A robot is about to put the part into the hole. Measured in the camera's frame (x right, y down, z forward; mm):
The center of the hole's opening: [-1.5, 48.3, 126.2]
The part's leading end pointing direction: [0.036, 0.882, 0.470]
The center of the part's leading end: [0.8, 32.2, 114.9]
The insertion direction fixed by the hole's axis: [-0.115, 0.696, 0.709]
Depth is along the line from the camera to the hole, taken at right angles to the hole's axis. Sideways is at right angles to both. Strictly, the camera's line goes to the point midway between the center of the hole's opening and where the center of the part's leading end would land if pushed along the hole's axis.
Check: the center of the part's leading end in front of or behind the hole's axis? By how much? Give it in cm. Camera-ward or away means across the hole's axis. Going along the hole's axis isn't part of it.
0.35 cm behind
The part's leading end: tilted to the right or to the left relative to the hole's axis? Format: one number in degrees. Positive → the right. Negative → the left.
12
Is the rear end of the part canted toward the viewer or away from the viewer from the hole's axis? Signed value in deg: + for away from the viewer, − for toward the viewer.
15
